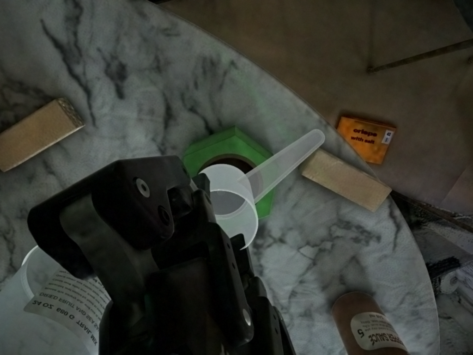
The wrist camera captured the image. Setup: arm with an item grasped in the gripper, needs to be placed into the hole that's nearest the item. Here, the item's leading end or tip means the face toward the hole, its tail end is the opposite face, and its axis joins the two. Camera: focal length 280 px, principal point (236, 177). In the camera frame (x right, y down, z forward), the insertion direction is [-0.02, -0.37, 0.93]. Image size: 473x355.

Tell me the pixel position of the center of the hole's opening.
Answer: (228, 187)
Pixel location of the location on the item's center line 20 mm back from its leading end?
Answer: (220, 203)
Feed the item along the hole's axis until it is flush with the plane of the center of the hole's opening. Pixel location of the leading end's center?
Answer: (221, 189)
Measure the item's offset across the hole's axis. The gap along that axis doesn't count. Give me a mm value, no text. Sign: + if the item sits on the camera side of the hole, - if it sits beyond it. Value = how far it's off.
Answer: -2
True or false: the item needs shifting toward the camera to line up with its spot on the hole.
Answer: True
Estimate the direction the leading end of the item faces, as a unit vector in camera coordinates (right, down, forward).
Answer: [-0.03, -0.37, 0.93]
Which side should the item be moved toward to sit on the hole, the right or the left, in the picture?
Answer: right
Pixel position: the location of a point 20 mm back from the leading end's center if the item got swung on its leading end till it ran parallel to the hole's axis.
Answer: (220, 203)
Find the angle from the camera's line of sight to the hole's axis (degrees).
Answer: 24
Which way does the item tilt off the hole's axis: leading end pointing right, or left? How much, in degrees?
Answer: 1 deg left
